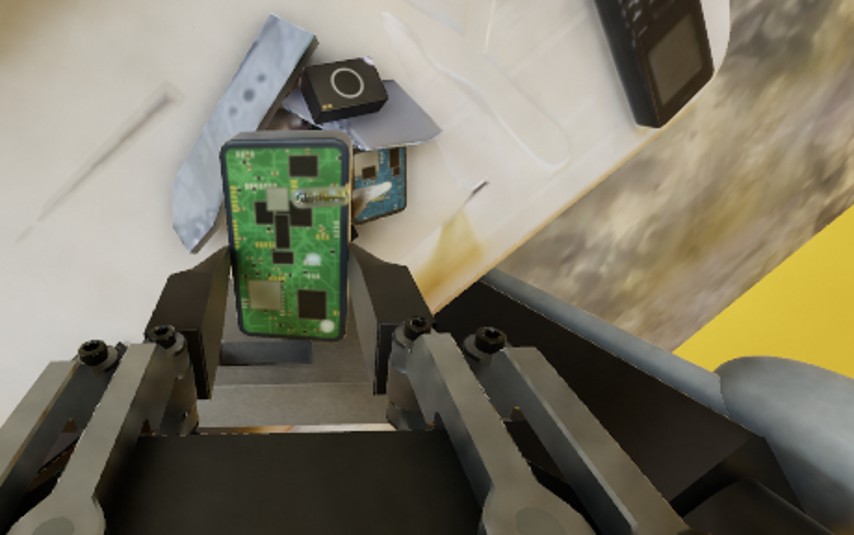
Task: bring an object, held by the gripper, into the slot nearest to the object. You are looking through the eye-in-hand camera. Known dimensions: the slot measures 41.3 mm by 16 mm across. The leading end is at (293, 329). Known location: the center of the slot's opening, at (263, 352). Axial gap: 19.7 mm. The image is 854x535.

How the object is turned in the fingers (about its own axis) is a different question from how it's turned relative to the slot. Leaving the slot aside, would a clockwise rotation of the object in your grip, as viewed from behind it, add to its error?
Yes
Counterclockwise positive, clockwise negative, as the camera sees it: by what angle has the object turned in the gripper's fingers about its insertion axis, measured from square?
-10°
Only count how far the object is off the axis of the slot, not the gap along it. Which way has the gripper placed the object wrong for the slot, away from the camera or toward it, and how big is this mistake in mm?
Toward the camera, 12.4 mm.
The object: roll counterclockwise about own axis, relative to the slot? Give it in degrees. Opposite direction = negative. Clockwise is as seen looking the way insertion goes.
-9
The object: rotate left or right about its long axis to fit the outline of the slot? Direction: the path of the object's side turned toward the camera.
Right
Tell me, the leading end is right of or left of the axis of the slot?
Right
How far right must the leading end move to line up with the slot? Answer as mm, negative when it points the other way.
-12.7
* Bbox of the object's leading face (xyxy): [242, 315, 344, 344]
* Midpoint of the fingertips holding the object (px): (287, 254)
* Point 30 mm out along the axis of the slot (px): (258, 291)
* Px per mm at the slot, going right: 2.4
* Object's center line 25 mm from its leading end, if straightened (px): (291, 270)
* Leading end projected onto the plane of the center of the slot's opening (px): (295, 370)
